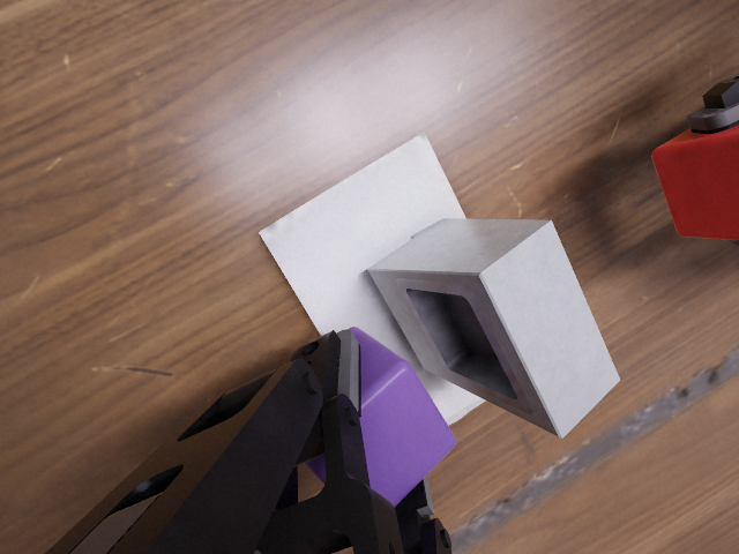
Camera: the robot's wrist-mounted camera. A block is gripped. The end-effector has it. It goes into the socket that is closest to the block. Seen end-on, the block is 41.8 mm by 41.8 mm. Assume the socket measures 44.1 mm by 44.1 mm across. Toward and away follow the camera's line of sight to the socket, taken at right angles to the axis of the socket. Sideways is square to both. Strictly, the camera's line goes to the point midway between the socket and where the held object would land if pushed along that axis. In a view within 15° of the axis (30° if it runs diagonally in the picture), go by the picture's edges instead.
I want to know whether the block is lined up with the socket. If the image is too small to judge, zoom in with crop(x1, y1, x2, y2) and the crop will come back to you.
crop(240, 190, 590, 540)
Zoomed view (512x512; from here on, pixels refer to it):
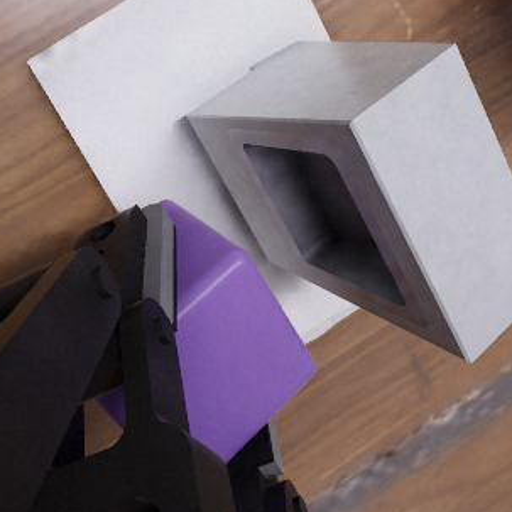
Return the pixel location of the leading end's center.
(239, 275)
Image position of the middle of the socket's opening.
(316, 217)
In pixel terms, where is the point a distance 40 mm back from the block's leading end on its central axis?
(114, 388)
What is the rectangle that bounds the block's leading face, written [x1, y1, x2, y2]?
[167, 193, 323, 369]
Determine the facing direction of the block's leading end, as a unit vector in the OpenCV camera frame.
[0.76, -0.59, 0.27]
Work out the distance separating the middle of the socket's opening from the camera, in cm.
15.7 cm
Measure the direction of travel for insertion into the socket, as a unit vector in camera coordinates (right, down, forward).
[0.79, -0.53, 0.30]
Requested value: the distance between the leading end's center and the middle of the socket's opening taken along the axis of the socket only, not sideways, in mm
26 mm
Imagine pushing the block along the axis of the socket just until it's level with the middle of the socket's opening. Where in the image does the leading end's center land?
(314, 216)
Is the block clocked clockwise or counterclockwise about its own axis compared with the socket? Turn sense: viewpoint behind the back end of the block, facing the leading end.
clockwise
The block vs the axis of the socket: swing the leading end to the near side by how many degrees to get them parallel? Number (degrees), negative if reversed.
-3
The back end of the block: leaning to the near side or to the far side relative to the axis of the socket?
far side
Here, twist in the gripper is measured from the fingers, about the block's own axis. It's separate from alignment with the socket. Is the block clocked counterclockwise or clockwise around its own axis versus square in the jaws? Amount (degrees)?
clockwise, 1 degree
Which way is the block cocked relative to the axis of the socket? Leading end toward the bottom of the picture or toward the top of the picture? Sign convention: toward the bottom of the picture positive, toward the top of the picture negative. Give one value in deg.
-3
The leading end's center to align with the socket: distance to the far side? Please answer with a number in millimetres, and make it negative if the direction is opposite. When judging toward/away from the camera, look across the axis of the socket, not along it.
0
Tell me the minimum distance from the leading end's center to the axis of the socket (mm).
1 mm
